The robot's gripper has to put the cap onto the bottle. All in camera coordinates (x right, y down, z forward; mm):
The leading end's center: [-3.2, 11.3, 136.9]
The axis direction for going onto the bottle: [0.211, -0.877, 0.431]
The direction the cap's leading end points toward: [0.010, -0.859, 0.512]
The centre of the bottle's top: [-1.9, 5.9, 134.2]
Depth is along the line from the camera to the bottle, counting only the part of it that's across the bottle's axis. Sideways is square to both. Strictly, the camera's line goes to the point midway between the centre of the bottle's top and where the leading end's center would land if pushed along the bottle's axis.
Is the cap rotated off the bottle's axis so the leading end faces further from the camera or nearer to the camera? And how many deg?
Further, 5.9°
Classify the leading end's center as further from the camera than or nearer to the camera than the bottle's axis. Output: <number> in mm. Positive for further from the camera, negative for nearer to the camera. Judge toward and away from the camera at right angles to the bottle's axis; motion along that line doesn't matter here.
4.8
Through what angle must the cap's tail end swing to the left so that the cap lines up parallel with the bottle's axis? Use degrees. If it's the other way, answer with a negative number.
11.0
